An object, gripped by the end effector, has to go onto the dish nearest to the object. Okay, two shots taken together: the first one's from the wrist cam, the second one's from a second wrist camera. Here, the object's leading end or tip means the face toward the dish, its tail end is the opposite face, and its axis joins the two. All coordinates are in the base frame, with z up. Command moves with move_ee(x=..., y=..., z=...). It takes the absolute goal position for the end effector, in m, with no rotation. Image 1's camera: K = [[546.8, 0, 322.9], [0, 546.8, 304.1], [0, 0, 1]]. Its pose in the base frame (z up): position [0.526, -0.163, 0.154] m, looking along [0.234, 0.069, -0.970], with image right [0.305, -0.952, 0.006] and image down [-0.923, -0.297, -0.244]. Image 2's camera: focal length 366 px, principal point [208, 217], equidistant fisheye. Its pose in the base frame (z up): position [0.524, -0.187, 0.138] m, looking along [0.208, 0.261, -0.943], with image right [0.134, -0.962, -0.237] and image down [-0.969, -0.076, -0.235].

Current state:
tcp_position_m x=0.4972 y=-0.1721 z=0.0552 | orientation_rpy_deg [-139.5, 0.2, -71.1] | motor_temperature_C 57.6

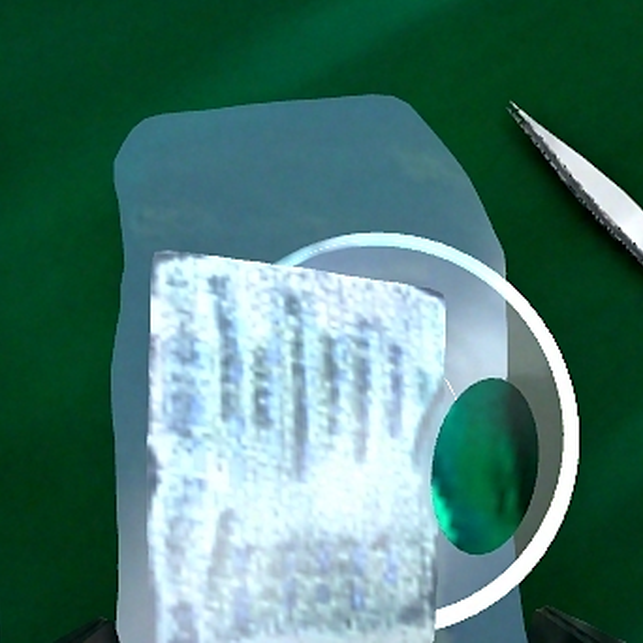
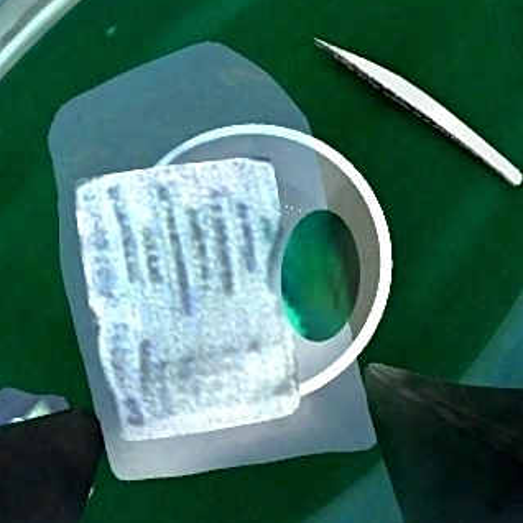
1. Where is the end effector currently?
x=0.4972 y=-0.1721 z=0.0552
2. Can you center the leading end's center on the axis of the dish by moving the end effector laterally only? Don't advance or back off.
move_ee(x=0.4962, y=-0.1846, z=0.0552)
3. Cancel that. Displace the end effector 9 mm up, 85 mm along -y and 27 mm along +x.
move_ee(x=0.5242, y=-0.2571, z=0.0642)
